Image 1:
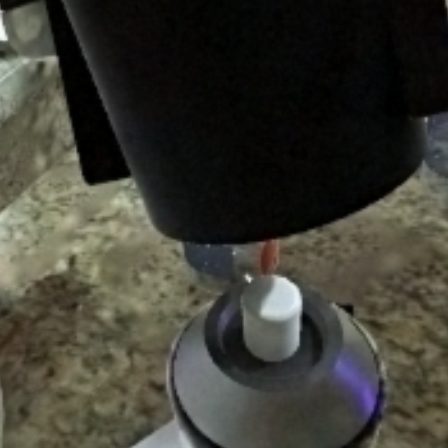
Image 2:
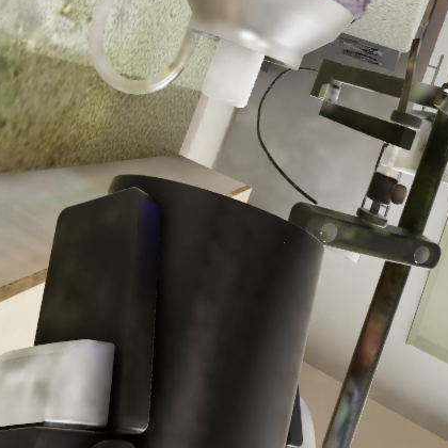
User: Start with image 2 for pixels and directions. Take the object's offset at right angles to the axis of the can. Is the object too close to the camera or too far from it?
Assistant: Too close

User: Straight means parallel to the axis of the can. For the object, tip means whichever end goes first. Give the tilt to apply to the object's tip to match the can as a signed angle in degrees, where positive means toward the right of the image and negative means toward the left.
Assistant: +3°

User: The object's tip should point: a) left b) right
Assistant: b

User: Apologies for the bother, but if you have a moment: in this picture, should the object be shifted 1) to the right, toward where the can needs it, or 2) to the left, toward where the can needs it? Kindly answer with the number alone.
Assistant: 2

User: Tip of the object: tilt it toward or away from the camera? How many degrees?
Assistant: Toward, 24°

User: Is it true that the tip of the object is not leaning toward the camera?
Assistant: Yes

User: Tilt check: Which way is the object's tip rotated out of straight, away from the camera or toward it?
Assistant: The tip is rotated 24° away from the camera.
